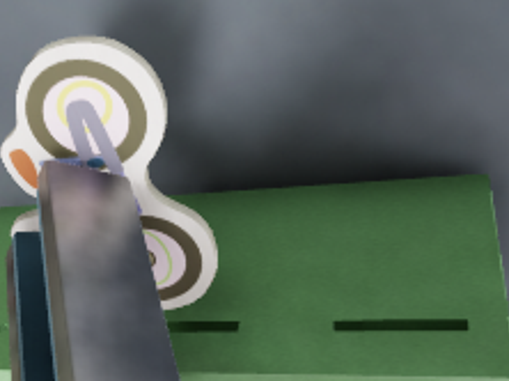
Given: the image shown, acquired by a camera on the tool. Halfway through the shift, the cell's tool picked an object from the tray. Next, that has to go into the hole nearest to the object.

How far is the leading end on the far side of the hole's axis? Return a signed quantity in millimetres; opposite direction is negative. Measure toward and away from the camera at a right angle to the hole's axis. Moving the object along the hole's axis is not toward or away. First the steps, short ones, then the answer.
Leading end at (168, 305), hole at (181, 326)
Gap along the axis ≈ 10.3 mm
Pushed straight in, it lands at (178, 336)
Its miss has a component of 8.1 px closer to the camera
Scale that way ≈ 2.55 px/mm
Offset = 8.1 / 2.55 = 3.2 mm
Answer: -3.2

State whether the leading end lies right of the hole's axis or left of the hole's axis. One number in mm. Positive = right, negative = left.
-1.6

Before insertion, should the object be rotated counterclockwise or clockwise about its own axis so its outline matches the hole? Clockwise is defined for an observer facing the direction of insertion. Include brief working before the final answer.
Across its leading end, its midline runs from (143, 308) to (194, 303)
Matched to the hole, that would run from (143, 306) to (194, 305)
So it's rolled about 6° counterclockwise
Answer: Clockwise

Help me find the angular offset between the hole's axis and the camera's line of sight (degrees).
50°

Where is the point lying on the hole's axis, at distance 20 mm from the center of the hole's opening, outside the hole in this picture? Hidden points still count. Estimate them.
(163, 265)

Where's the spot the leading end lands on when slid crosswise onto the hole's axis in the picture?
(172, 296)
